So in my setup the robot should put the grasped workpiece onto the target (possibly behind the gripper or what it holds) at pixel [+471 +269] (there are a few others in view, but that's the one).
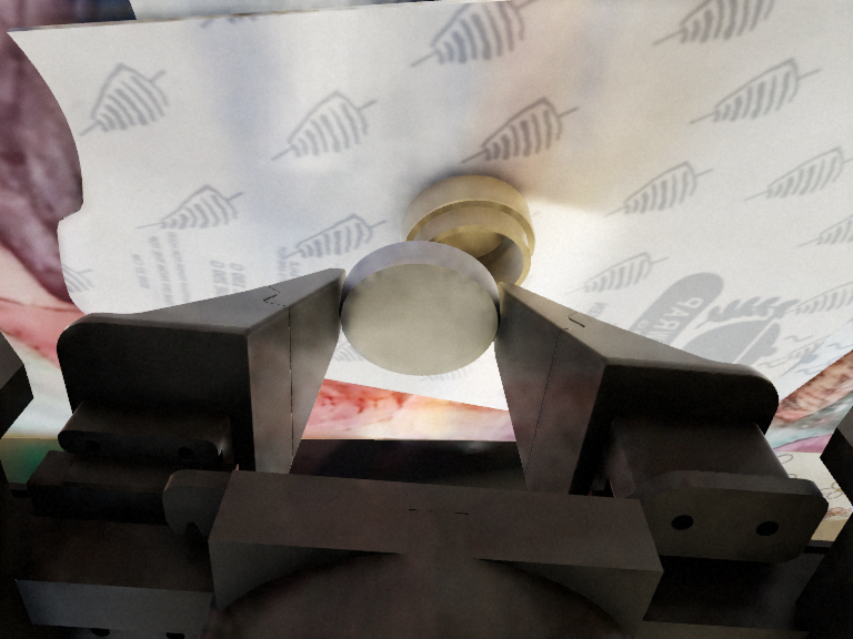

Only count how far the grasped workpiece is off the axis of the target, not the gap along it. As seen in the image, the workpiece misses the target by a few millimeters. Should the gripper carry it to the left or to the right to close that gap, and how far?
To the right, 14.6 mm

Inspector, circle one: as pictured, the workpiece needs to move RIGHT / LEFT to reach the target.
Right

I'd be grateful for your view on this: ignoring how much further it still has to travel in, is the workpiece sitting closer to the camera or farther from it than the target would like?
closer

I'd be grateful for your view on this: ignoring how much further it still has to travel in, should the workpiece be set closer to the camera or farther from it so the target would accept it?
farther

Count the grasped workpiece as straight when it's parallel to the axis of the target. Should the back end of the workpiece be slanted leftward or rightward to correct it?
It should be slanted rightward.

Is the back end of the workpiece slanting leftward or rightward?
It slants leftward.

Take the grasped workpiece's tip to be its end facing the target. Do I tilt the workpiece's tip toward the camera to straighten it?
Yes.

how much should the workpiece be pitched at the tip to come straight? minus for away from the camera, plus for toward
+7°

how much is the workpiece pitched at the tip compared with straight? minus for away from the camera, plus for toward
-7°
